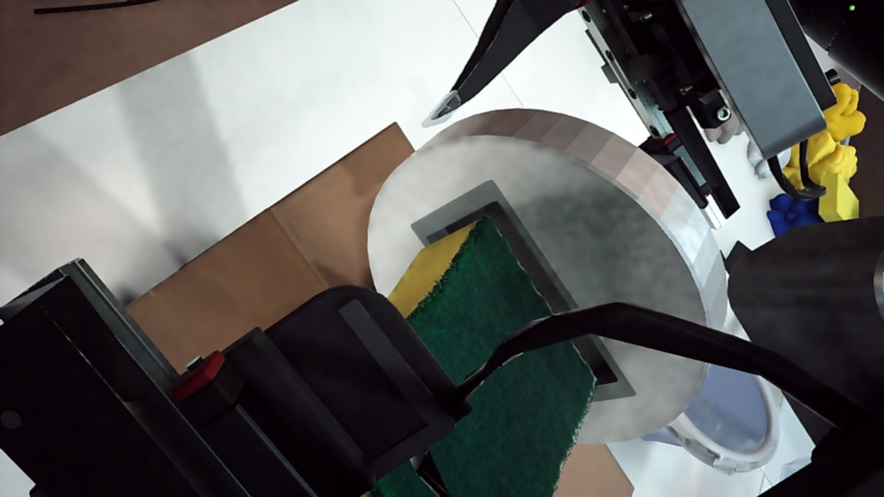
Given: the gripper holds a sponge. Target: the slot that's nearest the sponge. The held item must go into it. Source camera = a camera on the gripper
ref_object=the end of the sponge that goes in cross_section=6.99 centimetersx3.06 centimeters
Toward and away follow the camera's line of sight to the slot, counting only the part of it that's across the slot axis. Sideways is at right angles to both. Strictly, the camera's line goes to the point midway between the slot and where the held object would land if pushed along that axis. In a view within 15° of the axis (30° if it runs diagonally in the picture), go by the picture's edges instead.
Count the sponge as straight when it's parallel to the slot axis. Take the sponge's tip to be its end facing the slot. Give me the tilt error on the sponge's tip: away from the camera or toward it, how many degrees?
Away from the camera, 8.8°
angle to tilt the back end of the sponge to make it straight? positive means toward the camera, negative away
-8.8°
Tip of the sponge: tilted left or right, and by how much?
Left by 3.6°
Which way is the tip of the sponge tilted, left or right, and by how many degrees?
Left, 3.6 degrees
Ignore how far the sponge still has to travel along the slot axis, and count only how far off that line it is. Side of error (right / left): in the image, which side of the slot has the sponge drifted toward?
Left
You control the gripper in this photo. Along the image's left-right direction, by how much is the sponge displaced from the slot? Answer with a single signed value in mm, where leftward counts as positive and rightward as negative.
+1.6 mm
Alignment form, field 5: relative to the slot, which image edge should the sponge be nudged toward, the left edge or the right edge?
Right edge
